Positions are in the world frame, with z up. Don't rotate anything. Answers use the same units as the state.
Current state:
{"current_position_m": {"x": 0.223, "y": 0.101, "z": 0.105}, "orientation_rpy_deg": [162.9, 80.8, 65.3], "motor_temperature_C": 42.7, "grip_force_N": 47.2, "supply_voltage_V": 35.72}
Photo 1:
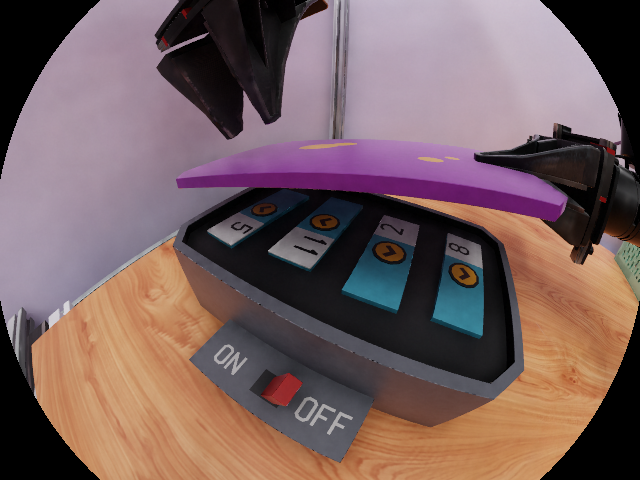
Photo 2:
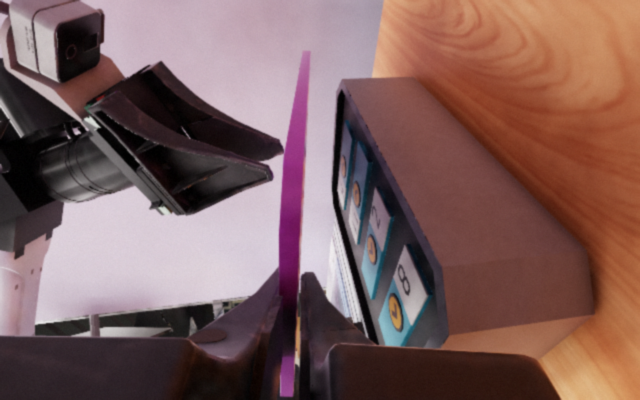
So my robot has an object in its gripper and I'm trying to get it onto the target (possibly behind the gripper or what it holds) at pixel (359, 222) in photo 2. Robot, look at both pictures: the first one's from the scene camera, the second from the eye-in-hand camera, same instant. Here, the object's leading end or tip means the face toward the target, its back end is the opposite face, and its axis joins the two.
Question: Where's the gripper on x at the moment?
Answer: 0.223 m
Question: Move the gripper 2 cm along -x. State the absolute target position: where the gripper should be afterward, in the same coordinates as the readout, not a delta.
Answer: {"x": 0.203, "y": 0.101, "z": 0.105}
